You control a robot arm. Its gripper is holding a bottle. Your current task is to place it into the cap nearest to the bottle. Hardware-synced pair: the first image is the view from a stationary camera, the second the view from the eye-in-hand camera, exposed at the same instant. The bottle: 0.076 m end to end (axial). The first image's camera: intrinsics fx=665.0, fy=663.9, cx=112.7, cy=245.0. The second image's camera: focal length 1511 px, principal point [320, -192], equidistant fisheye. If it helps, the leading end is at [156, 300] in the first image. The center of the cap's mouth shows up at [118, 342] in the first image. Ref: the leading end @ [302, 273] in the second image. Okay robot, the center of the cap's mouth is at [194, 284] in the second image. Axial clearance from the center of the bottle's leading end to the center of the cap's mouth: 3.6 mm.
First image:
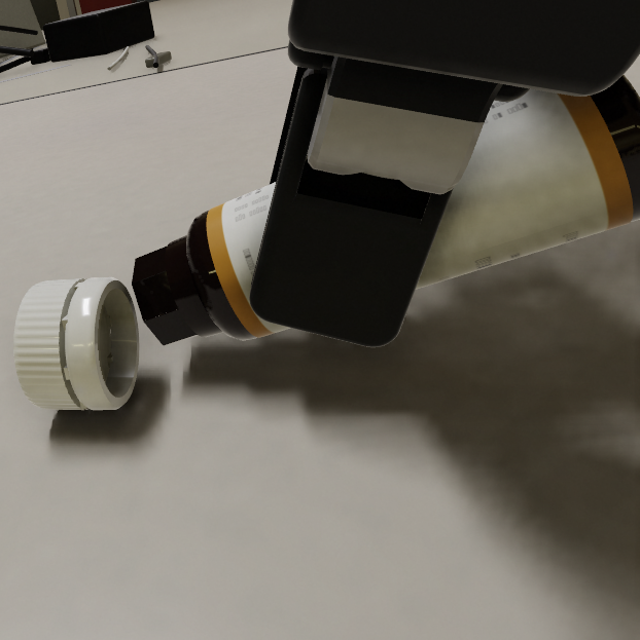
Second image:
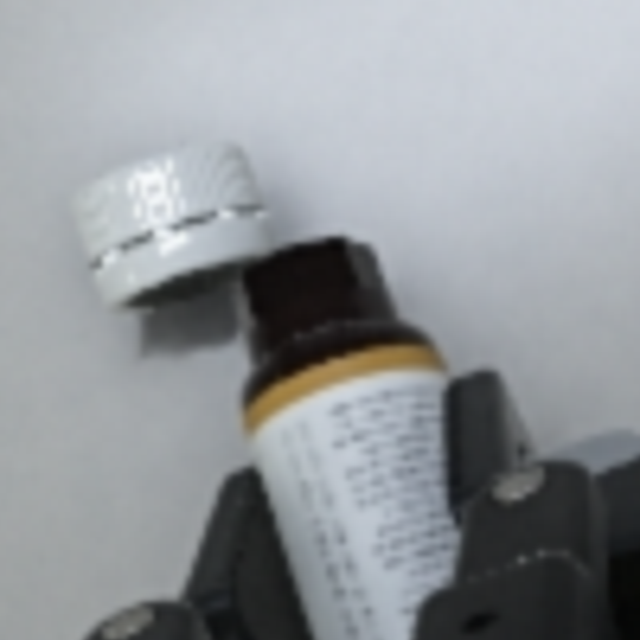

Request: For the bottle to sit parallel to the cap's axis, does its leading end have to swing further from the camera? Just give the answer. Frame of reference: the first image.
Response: no

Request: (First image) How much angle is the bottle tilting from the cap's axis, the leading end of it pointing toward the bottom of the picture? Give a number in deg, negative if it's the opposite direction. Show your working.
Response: Leading end at [156, 300]
50 mm back along its center line: [436, 200]
If it were straight, that would be at [455, 286]
The difference has a component of 83.9 px toward the top of the picture
At about 6.34 px/mm, that's 83.9 / 6.34 = 13.2 mm
Its back end leans asin(13.2 / 50) = 15° that way, so its leading end points toward the bottom of the picture
Answer: +15

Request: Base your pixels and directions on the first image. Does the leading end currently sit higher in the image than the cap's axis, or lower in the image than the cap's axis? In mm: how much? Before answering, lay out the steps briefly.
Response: Leading end at [156, 300], cap at [118, 342]
Gap along the axis ≈ 3.6 mm
Pushed straight in, it lands at [138, 301]
Its miss has a component of 39.8 px toward the top of the picture
Scale that way ≈ 5.59 px/mm
Offset = 39.8 / 5.59 = 7.1 mm
Answer: higher, 7.1 mm

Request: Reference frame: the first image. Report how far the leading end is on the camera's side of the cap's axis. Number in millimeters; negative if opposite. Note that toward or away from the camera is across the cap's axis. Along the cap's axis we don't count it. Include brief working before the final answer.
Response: The first image: leading end at [156, 300], cap at [118, 342]
The second image: leading end at [302, 273], cap at [194, 284]
Let g be the gap along the axis, d the offset away from the first image's camera, and s the offset downward in the first image
s ≈ -7.1 mm
In the first image it looks 7.2 mm out along the axis: 0.93 g + 0.36 d + 0.01 s = 7.2
In the second image it looks 12.5 mm across the axis (right is positive): 0.96 d - 0.26 s = 12.5
Solving: g = 3.5 mm, d = 11.1 mm
Answer: -11.1
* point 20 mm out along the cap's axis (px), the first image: [234, 339]
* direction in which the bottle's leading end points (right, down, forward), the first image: [-0.84, 0.35, 0.42]
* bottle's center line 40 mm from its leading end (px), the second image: [410, 581]
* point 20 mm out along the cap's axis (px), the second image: [249, 437]
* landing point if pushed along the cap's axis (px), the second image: [292, 246]

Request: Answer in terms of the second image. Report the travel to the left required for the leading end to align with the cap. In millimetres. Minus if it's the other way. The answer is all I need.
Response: +12.6

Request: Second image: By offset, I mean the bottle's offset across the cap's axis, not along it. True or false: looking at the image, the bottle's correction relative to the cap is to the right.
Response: False
